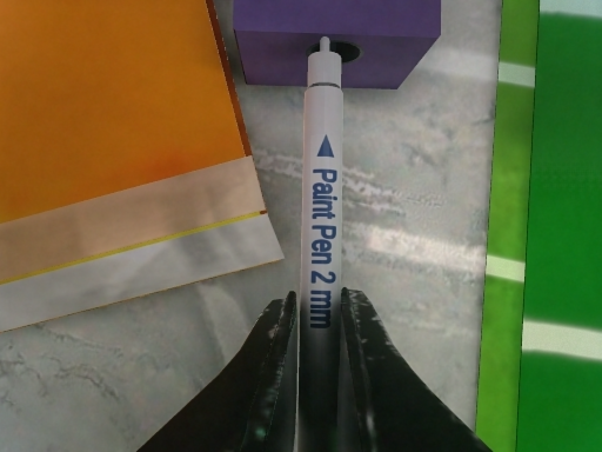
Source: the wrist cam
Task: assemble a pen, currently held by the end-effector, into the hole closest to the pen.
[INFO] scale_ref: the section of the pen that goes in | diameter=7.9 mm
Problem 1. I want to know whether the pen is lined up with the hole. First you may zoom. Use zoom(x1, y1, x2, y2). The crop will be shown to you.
zoom(200, 0, 420, 220)
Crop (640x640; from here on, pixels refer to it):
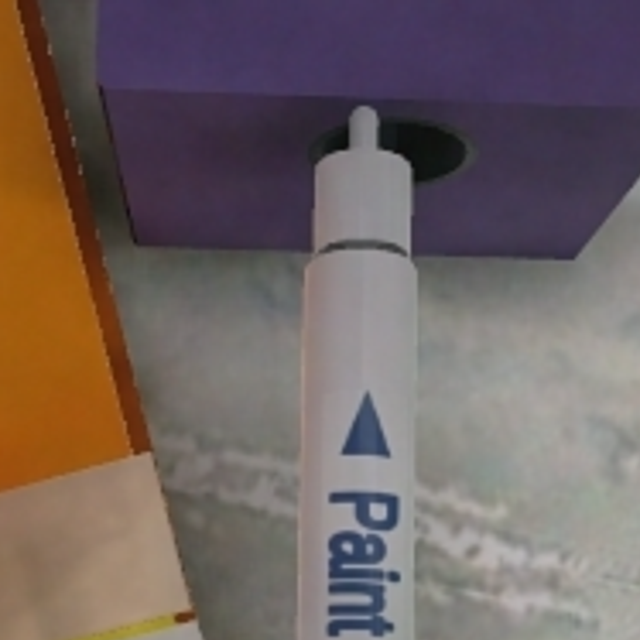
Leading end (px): (364, 108)
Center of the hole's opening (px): (392, 155)
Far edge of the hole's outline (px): (391, 184)
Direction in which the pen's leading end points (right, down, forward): [0.02, -0.99, 0.10]
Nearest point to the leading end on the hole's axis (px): (392, 165)
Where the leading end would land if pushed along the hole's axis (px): (364, 97)
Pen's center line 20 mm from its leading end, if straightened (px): (361, 347)

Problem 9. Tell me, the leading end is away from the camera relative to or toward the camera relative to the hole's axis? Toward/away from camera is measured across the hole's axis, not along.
Toward

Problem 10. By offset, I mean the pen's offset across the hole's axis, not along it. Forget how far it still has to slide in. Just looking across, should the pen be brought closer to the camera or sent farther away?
farther away

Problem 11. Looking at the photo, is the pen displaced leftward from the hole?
Yes

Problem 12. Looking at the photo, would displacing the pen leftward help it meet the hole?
No

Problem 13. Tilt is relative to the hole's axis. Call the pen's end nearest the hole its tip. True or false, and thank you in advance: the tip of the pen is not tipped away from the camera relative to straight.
False

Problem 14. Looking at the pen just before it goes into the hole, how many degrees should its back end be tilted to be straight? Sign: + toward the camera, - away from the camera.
-5°
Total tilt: 5°
